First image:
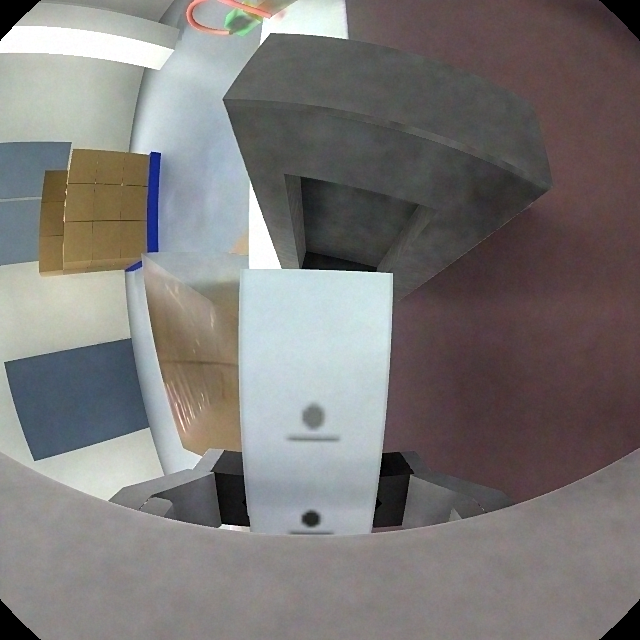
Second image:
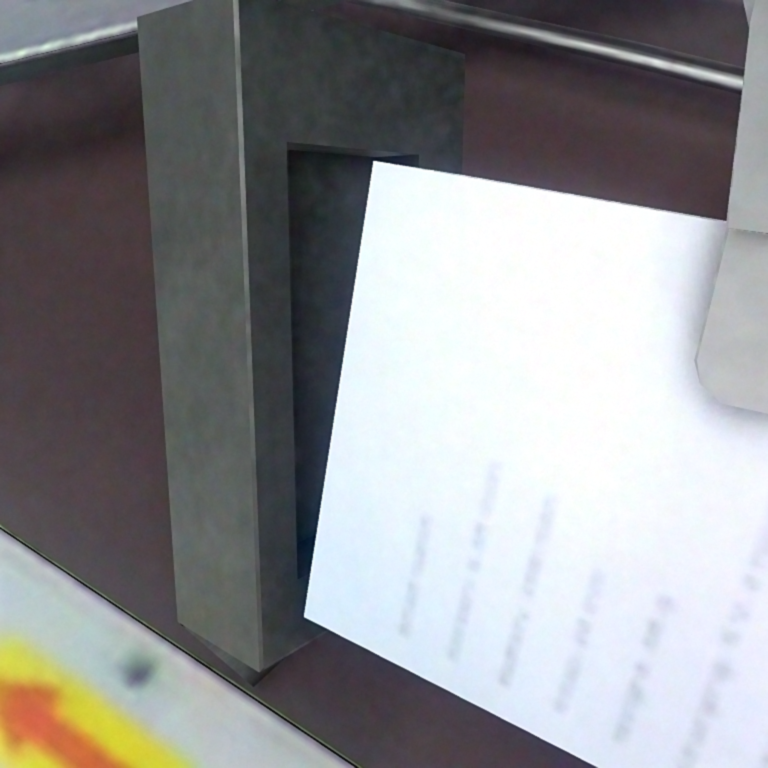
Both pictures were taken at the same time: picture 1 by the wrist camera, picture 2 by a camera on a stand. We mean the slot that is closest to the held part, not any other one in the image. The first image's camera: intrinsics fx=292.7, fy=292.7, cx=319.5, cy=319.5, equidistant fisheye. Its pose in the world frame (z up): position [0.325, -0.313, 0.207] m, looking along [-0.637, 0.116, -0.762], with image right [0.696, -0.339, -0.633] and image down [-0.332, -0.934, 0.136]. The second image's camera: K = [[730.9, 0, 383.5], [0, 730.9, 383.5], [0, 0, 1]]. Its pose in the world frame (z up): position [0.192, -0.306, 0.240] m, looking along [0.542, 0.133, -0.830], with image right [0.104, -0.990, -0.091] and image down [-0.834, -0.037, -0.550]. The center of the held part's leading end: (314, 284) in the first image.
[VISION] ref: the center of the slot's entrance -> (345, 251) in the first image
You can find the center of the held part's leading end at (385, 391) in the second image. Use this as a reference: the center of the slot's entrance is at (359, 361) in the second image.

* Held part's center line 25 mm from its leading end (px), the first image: (312, 355)
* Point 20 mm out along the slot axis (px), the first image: (332, 306)
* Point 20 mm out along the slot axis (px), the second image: (440, 375)
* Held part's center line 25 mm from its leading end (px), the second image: (513, 433)
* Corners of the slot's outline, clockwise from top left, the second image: (286, 141), (418, 154), (413, 521), (297, 579)
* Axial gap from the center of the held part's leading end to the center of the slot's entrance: 0.013 m
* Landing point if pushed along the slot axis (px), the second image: (332, 380)
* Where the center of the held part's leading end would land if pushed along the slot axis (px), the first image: (323, 249)
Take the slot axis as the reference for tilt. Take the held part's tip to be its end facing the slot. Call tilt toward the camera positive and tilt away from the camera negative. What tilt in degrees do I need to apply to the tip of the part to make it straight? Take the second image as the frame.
-14°
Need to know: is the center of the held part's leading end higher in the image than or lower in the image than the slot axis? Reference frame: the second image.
Lower
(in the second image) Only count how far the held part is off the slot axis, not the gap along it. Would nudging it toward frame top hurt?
No
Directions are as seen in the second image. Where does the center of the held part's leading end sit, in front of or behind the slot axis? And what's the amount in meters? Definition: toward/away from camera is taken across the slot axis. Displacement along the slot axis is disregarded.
0.007 m in front
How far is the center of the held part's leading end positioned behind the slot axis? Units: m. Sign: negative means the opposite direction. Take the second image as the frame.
-0.007
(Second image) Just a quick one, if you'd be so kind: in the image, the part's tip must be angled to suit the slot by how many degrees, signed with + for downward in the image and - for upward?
+6°
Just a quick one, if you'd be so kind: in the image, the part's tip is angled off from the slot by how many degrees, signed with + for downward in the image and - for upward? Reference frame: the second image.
-6°
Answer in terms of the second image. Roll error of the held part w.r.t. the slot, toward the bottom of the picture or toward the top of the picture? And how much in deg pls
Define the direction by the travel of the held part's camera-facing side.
2° up
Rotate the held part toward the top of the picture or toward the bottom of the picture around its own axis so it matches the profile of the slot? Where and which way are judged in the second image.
Down
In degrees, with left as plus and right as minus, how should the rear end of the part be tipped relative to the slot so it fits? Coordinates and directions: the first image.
+11°
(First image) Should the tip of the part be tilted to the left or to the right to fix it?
The tip should be tilted to the right.
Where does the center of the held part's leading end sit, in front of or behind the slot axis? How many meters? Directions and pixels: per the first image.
0.003 m behind
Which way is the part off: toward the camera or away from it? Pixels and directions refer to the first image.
Away from the camera, 3 mm.
